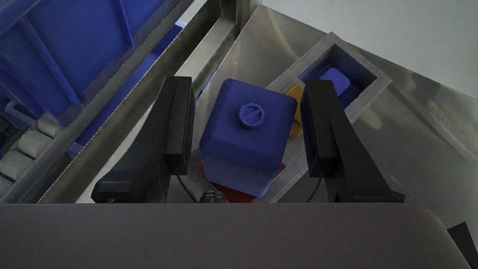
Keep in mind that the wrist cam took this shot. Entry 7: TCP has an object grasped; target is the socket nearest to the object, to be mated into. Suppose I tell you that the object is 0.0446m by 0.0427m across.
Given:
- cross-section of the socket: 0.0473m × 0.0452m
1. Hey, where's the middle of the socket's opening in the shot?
(241, 166)
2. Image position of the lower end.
(243, 159)
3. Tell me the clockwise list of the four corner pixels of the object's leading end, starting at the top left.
(225, 123), (280, 140), (263, 198), (204, 179)
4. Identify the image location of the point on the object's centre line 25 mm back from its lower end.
(245, 148)
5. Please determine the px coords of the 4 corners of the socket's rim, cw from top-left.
(195, 166), (242, 124), (286, 167), (239, 213)
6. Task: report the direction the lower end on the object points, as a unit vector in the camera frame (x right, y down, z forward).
[-0.04, 0.36, 0.93]
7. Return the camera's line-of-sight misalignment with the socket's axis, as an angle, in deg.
15°
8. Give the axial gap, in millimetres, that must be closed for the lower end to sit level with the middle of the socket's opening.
Unclear at this size: roughly 0 to 13 mm. A closer look would help.
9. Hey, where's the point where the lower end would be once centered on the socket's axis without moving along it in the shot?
(241, 166)
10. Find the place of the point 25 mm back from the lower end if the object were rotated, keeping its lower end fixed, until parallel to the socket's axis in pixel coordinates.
(244, 148)
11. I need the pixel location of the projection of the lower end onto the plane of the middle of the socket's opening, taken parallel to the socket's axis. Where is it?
(243, 160)
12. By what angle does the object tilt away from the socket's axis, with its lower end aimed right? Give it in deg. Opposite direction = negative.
-1
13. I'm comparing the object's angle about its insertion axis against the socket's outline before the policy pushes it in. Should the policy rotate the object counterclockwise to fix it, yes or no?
No.
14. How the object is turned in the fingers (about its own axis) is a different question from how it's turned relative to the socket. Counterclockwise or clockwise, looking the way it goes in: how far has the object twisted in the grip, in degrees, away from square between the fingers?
clockwise, 17 degrees
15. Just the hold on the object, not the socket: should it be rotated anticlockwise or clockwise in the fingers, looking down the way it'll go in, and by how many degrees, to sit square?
Anticlockwise, 17°
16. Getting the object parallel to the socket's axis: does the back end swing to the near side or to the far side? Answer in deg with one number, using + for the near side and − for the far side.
0
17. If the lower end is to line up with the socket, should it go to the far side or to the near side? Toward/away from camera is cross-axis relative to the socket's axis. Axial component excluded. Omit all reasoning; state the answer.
near side
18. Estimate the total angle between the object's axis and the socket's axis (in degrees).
1°
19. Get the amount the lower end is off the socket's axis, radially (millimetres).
4.9 mm
